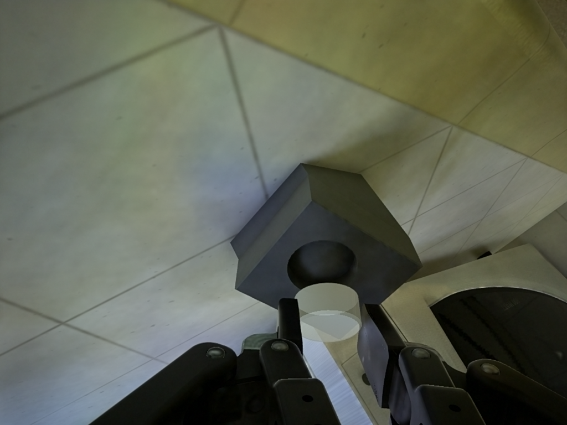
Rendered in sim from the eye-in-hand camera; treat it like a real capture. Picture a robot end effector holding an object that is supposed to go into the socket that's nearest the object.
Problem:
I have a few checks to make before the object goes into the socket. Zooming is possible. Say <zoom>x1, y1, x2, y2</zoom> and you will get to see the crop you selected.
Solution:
<zoom>240, 220, 390, 370</zoom>
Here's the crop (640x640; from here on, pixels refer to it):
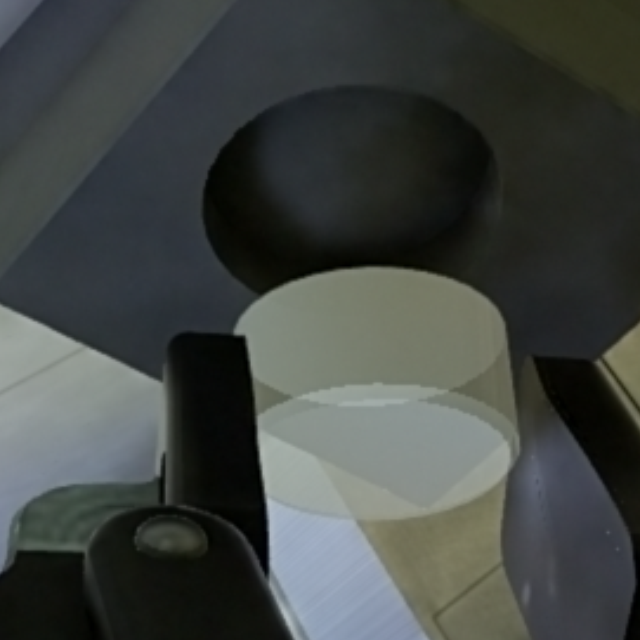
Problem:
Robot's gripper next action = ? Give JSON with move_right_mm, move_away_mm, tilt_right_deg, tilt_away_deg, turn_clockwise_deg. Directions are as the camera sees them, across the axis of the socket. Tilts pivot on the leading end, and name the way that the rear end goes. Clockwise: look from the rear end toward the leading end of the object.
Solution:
{"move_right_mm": 0.3, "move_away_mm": -11.1, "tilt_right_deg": 4, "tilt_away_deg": -15, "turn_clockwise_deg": 0}
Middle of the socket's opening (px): [352, 205]
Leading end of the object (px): [368, 340]
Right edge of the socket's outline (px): [503, 185]
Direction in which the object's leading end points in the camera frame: [0.01, -0.74, 0.67]
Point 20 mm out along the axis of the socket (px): [373, 351]
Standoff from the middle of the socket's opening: 7.7 mm
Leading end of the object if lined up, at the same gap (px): [359, 258]
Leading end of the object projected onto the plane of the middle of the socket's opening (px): [361, 287]
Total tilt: 15°
